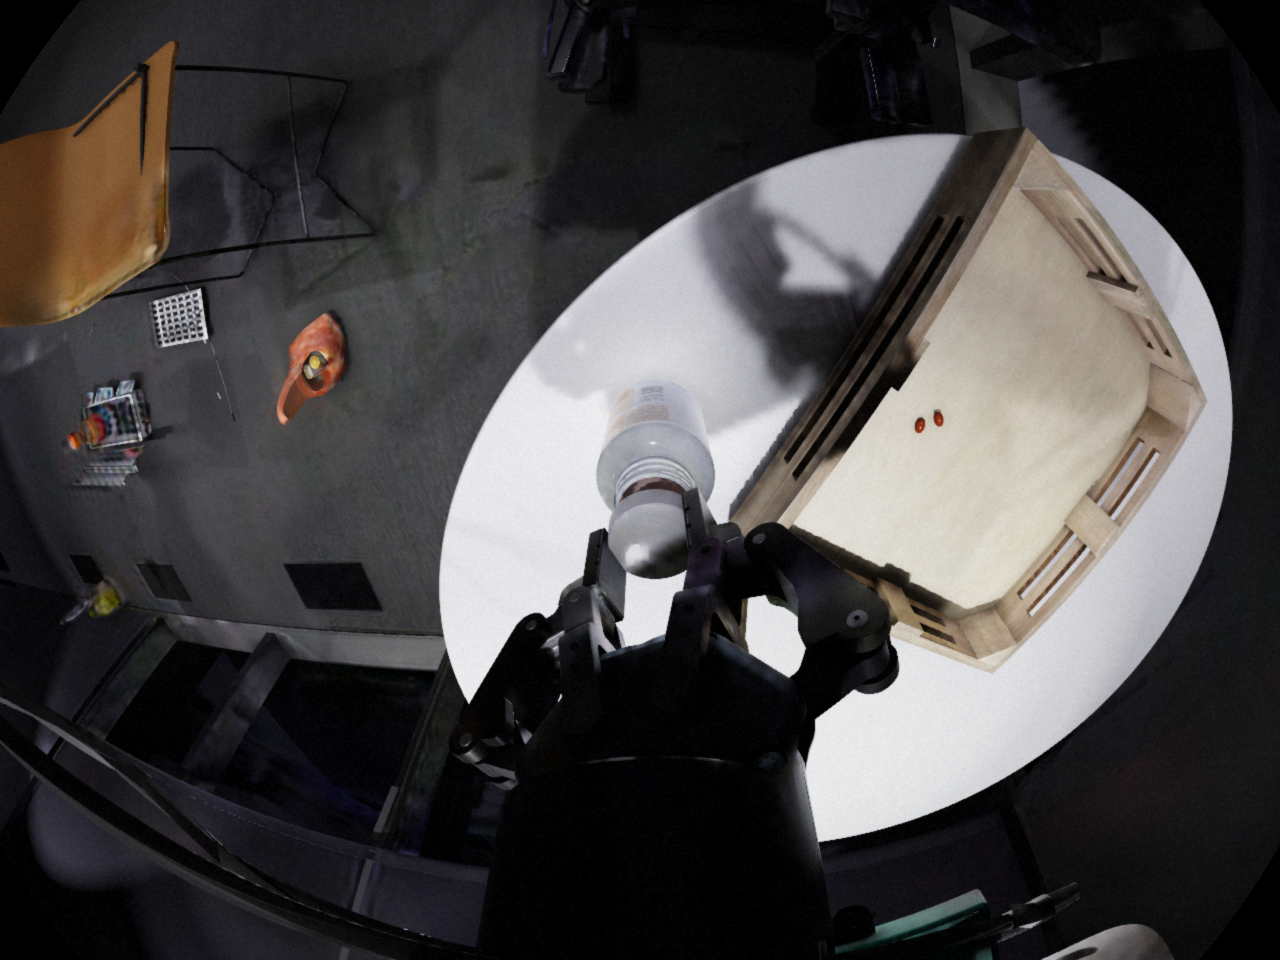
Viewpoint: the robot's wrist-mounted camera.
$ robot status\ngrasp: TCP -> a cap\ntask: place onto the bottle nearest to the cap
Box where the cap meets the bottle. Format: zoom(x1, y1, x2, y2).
zoom(580, 460, 730, 610)
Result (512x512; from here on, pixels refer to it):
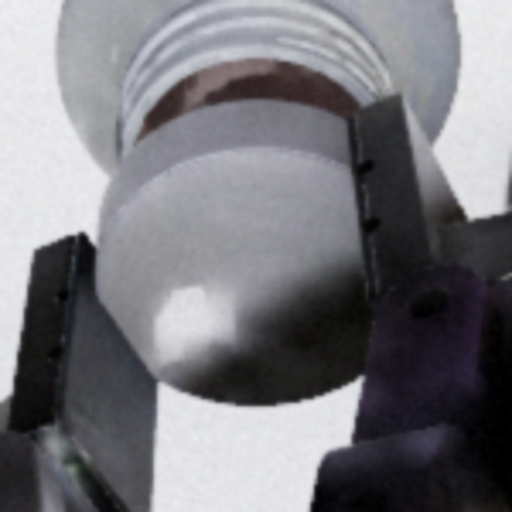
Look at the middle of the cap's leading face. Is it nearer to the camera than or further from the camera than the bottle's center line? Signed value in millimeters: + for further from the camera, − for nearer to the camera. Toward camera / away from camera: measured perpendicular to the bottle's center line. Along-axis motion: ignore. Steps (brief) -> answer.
Leading end at (257, 233), bottle at (257, 167)
Gap along the axis ≈ 3.6 mm
Pushed straight on, it lands at (257, 217)
Its miss has a component of 49.8 px further from the camera
Scale that way ≈ 6.63 px/mm
Offset = 49.8 / 6.63 = 7.5 mm
Final answer: 7.5
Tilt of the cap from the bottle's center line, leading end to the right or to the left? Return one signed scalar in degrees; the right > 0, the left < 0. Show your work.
Leading end at (257, 233)
10 mm back along its center line: (258, 282)
If it were straight, that would be at (257, 281)
The difference has a component of 1.6 px to the right
At about 8.31 px/mm, that's 1.6 / 8.31 = 0.2 mm
Its back end leans asin(0.2 / 10) = 1° that way, so its leading end points to the left
Final answer: -1
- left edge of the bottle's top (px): (117, 166)
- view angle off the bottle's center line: 33 deg
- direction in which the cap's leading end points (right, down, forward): [0.01, -0.51, 0.86]
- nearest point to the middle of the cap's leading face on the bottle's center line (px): (257, 183)
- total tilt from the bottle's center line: 2 deg
